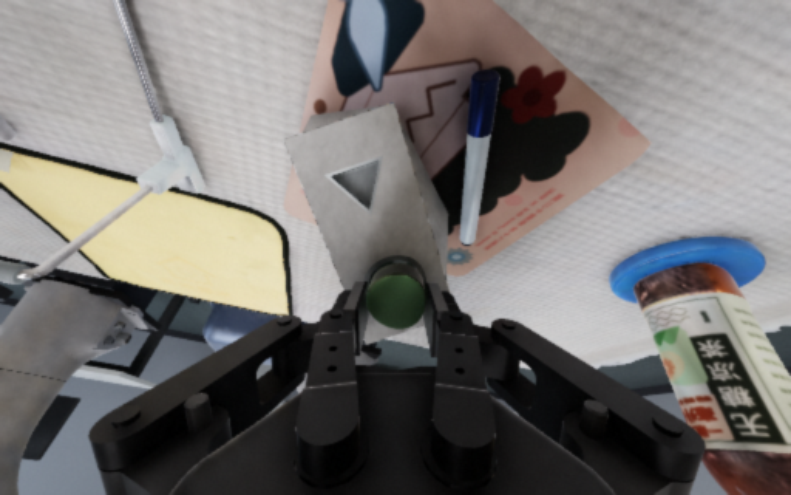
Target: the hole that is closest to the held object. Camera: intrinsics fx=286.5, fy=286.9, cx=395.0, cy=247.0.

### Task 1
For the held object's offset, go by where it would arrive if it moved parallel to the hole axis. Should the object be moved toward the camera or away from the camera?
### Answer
away from the camera

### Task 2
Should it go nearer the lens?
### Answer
No

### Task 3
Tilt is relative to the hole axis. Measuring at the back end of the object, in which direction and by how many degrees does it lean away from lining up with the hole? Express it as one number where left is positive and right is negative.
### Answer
+6°

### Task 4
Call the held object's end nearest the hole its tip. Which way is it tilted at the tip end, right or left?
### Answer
right
